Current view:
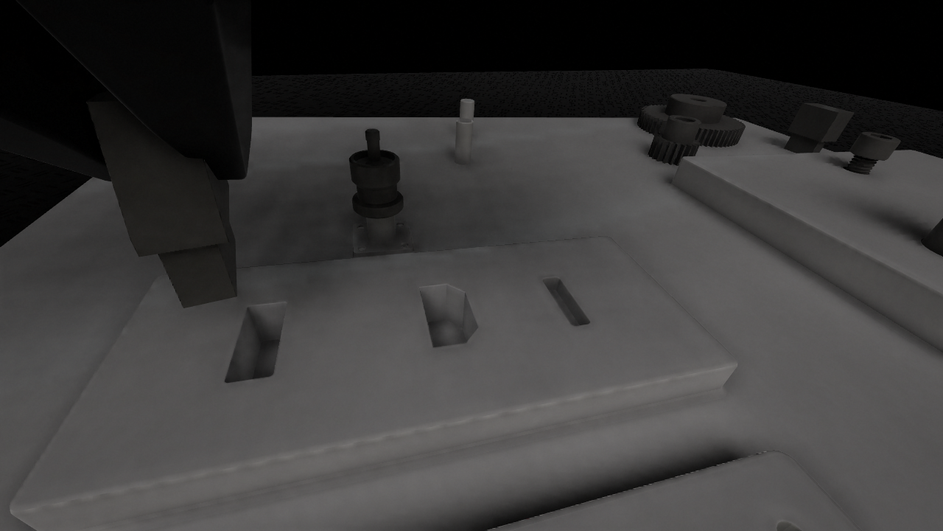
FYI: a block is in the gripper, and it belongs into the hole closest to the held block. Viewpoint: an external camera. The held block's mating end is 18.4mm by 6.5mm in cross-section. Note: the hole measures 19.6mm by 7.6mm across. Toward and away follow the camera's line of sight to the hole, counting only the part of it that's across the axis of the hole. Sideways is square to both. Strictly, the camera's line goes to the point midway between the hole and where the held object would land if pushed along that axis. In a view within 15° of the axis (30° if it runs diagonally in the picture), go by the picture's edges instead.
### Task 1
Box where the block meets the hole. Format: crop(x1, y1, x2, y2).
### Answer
crop(0, 60, 440, 500)
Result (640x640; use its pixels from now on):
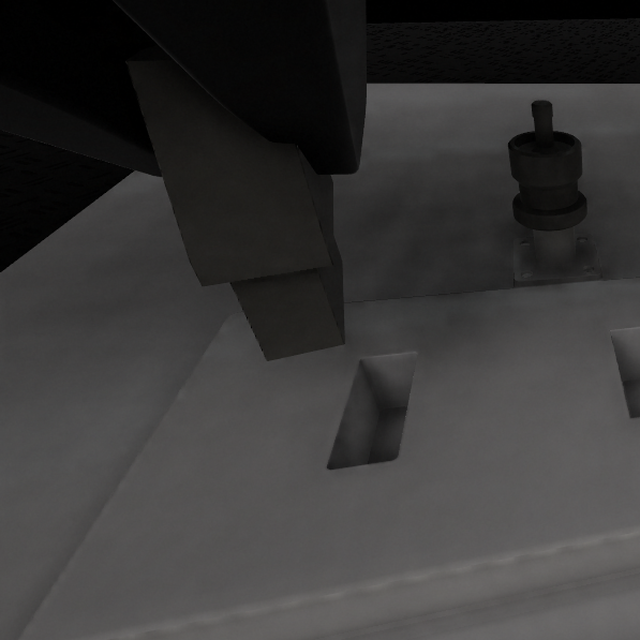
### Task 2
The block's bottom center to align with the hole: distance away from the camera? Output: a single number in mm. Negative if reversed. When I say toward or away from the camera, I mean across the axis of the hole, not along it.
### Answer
0.2
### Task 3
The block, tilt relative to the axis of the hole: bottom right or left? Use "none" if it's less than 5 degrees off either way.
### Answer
none
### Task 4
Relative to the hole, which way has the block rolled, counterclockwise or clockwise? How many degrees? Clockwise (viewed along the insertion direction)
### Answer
counterclockwise, 13.2 degrees
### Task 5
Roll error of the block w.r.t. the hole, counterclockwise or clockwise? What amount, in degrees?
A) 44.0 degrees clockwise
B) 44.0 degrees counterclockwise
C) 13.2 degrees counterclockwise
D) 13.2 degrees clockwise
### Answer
C
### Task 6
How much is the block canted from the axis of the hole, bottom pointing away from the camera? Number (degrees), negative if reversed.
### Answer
-2.6
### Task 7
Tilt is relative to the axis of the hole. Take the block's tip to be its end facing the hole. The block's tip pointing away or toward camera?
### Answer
toward
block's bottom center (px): (309, 304)
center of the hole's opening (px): (377, 403)
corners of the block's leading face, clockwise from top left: (279, 270), (342, 260), (345, 344), (266, 361)
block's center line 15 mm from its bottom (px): (258, 172)
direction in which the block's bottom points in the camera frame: [-0.06, 0.84, 0.55]
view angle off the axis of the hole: 48.0 degrees
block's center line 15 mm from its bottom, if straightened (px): (255, 175)
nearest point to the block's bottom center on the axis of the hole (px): (336, 295)
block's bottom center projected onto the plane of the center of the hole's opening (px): (355, 412)
